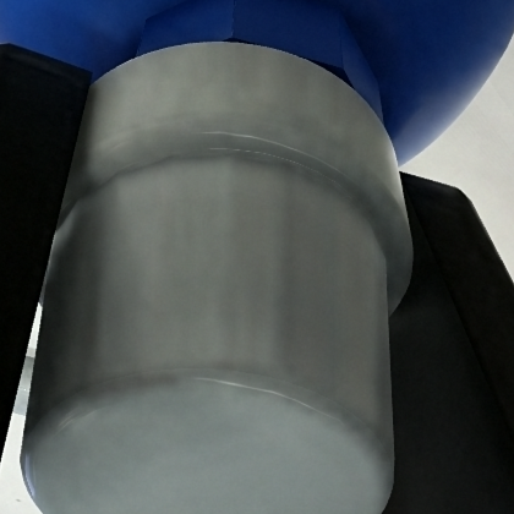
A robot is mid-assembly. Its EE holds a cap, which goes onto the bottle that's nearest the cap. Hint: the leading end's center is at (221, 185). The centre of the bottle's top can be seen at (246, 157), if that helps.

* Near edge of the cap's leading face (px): (228, 37)
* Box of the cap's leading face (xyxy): [49, 37, 397, 303]
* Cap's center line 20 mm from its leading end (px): (206, 430)
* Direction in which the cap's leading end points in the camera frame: [0.05, -0.60, 0.80]
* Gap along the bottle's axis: 0.9 mm
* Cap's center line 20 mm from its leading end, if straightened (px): (204, 432)
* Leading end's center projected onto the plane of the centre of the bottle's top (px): (222, 178)
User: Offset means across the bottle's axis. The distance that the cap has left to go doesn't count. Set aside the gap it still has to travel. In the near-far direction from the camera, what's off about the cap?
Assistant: It's too far from the camera.
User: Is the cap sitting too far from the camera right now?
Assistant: Yes
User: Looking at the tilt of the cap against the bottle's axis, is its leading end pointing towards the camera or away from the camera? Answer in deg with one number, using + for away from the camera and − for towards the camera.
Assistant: +0.4
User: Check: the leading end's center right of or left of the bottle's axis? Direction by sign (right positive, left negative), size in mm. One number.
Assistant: -1.6
